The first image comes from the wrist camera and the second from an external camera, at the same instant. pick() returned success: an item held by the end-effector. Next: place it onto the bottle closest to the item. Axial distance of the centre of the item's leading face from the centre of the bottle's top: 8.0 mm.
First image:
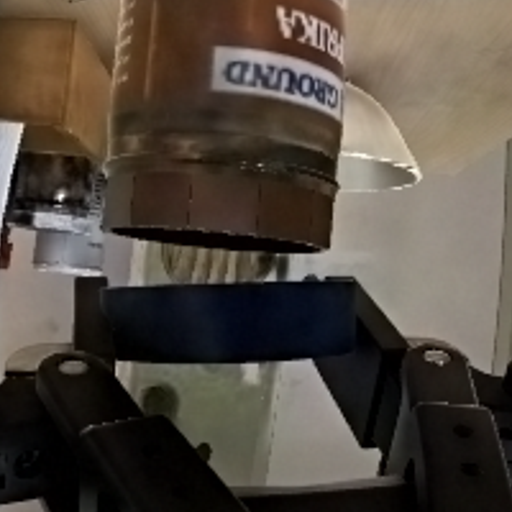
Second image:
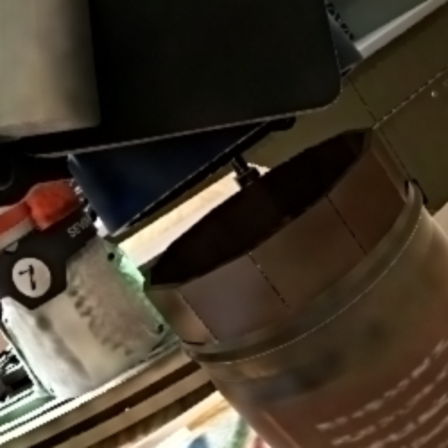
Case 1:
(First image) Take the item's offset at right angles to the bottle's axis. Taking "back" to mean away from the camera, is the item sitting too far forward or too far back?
too far back

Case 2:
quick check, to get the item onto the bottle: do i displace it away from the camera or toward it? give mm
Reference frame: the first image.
toward the camera, 3.5 mm

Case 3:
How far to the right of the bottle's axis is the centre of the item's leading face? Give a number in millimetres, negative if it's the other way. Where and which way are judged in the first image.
+3.5

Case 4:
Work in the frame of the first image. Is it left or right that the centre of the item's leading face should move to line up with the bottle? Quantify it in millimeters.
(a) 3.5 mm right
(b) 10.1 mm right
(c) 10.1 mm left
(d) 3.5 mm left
d

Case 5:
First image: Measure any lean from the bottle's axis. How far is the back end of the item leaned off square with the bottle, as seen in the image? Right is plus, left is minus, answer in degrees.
7°

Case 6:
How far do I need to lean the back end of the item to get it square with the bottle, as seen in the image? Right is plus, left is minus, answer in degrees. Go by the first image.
-7°
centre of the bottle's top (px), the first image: (214, 242)
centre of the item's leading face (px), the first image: (228, 286)
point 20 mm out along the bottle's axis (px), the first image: (203, 345)
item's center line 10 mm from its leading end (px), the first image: (228, 336)
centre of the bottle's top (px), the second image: (254, 203)
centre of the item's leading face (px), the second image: (239, 150)
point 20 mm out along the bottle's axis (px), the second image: (184, 98)
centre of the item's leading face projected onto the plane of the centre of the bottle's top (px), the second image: (266, 189)
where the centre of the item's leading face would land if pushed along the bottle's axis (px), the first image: (232, 245)

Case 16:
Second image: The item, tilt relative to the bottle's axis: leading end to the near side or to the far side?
near side

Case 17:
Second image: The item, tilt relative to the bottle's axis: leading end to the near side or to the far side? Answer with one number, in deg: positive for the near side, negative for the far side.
+7
